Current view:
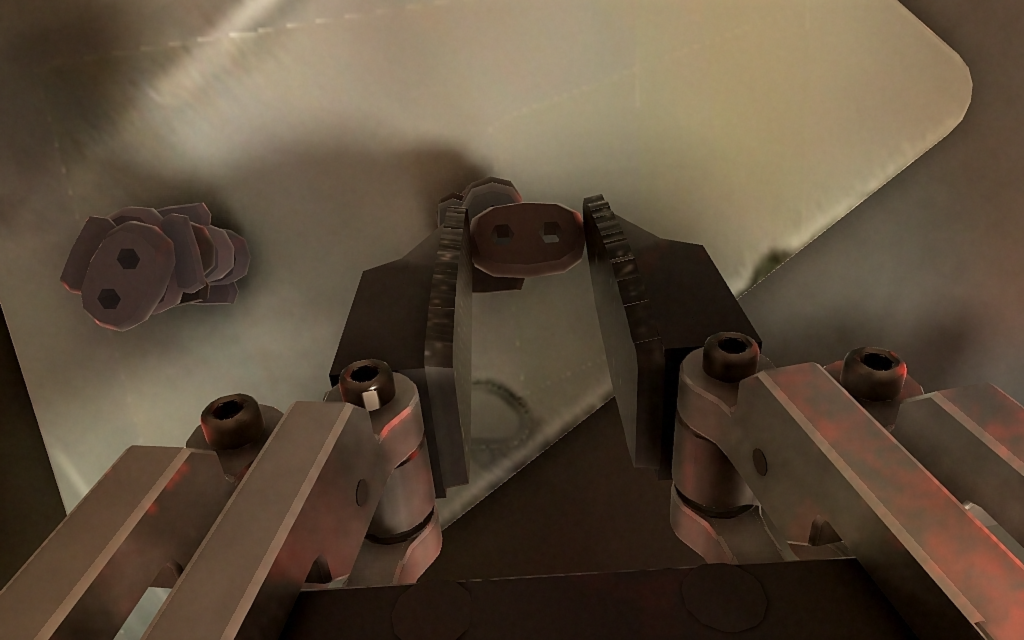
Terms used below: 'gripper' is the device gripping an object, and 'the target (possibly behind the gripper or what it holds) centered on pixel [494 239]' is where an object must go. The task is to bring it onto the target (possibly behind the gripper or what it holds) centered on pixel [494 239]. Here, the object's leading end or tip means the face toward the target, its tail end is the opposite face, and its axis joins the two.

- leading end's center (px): [527, 246]
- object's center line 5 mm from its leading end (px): [526, 237]
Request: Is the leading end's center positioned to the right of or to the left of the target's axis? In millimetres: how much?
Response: right, 6.5 mm
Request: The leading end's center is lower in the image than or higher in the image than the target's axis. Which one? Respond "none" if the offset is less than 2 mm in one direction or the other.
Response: none
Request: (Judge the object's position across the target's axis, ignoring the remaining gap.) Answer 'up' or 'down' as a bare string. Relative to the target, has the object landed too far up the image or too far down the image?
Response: down
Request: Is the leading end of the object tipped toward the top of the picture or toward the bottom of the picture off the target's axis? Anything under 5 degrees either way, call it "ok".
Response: down
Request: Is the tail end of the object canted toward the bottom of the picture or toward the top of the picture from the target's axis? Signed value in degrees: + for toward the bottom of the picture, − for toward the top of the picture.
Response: -23.8
